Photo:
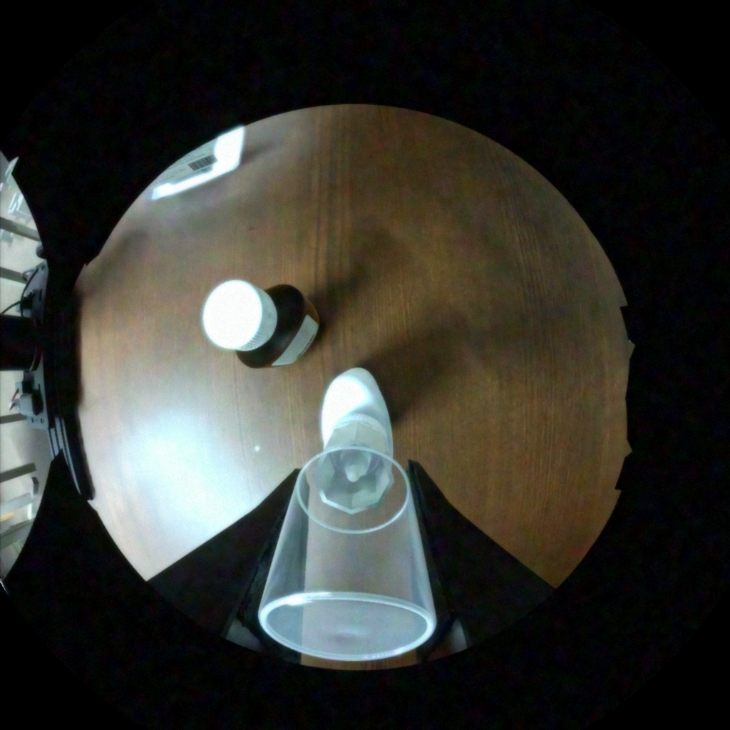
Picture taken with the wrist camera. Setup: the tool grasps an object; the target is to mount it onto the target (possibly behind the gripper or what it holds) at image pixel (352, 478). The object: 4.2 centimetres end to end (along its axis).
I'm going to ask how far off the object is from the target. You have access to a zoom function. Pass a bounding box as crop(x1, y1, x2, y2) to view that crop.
crop(270, 350, 640, 720)
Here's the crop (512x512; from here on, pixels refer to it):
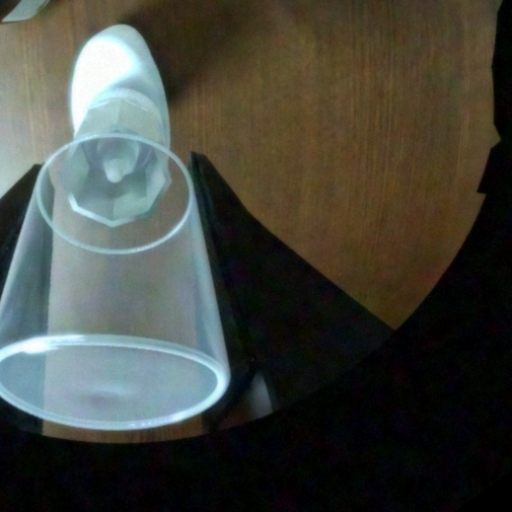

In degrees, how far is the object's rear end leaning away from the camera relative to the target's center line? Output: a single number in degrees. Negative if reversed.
13

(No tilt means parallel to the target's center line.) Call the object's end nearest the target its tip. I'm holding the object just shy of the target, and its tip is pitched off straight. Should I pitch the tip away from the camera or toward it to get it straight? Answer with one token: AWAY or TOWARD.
AWAY

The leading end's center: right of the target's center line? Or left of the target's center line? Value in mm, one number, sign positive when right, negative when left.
0.6

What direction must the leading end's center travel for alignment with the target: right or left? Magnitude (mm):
0.6 mm left

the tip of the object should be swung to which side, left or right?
right

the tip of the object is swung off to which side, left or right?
left

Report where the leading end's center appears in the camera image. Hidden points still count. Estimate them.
(114, 198)

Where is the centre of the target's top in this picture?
(114, 177)

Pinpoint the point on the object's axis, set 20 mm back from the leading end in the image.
(111, 275)

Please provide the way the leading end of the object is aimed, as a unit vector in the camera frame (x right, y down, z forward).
[-0.01, -0.24, 0.97]

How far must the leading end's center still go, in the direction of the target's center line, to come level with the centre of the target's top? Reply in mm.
11.6 mm

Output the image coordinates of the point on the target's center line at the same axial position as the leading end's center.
(111, 200)

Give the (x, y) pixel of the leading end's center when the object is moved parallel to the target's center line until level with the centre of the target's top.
(117, 176)

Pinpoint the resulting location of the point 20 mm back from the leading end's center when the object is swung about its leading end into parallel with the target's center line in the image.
(108, 254)
